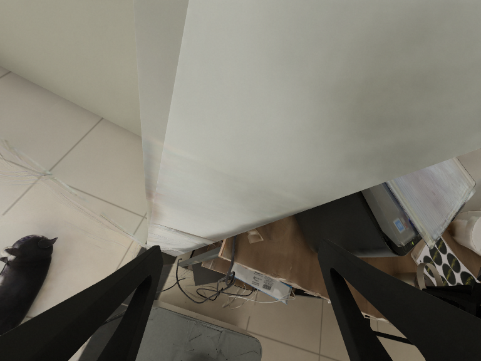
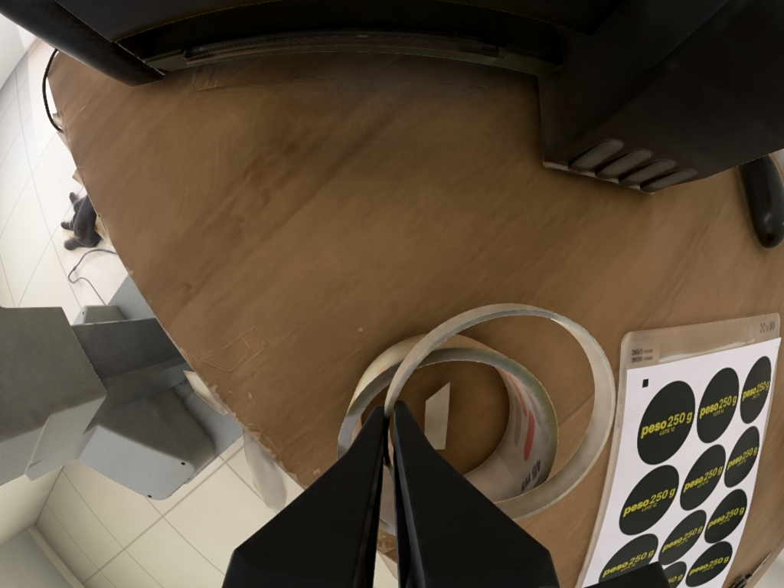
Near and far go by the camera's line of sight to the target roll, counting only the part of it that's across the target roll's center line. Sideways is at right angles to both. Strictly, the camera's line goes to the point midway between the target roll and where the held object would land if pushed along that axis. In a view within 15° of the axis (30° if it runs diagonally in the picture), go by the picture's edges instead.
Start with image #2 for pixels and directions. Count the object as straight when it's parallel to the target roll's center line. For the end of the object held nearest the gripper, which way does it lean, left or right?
left
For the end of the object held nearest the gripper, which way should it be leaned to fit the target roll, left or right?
right
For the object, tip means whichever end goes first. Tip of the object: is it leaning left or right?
Right.
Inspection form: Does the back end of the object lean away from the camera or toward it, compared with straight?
The back end leans 5° away from the camera.
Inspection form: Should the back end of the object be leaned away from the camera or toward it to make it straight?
The back end should be leaned 5° toward the camera.
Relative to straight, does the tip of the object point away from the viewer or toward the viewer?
toward
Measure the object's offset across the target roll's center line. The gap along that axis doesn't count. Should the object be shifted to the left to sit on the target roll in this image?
Yes
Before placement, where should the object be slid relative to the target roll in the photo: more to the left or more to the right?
It should be slid more to the left.
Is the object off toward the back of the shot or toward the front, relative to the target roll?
Toward the front
